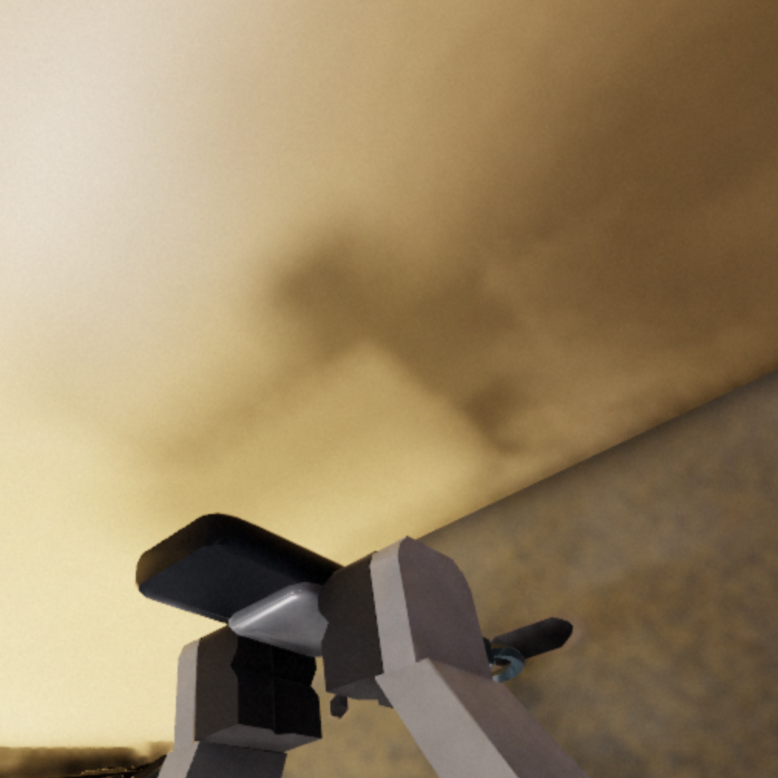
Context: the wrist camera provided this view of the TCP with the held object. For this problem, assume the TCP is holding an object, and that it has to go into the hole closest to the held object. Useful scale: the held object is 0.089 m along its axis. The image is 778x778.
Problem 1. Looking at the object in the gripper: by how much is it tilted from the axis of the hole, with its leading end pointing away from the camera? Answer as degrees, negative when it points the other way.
1

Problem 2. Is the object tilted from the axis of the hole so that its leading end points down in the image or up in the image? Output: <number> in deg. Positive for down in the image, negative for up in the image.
-1

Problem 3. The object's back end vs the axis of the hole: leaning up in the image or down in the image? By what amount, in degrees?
Down, 1°
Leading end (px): (500, 678)
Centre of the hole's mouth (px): (526, 641)
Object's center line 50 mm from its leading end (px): (359, 624)
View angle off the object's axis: 29°
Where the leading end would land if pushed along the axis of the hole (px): (505, 680)
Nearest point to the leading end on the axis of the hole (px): (522, 639)
